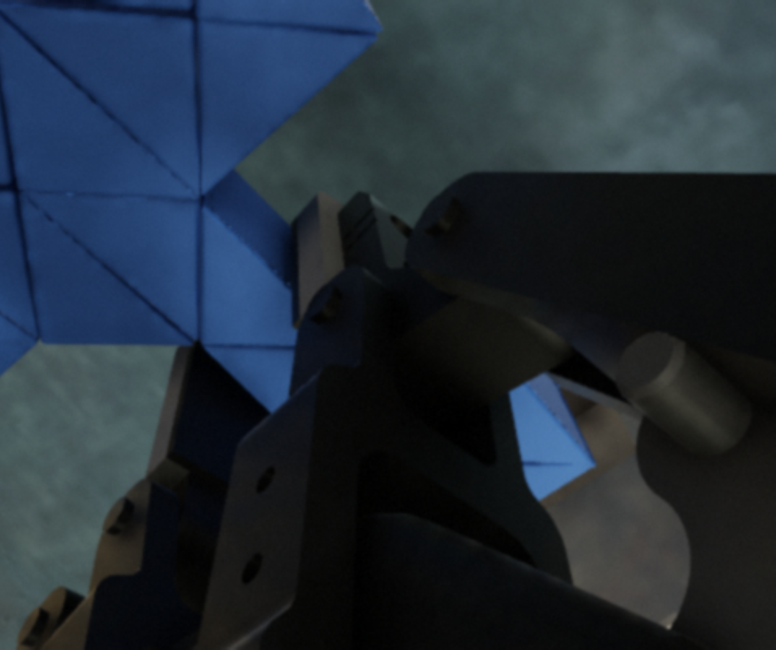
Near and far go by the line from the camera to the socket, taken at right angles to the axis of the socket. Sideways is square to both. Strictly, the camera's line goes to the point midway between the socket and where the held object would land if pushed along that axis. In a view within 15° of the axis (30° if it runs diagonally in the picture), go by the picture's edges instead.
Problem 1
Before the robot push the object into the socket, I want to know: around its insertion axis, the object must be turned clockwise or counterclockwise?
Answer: Clockwise
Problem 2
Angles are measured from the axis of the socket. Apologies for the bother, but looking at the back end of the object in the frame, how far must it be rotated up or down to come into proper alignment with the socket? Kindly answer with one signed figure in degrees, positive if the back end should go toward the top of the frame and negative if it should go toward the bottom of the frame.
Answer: -2°
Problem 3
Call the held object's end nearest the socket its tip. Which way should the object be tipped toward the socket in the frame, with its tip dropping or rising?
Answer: rising
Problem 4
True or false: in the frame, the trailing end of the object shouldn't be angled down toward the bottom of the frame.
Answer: False
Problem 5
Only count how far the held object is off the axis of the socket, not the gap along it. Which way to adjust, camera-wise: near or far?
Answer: Far.
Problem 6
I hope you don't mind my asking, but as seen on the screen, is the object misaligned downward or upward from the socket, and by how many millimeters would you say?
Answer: Downward, 6.3 mm
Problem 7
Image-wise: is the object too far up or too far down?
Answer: Too far down
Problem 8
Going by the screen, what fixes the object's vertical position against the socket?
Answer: Bring it higher
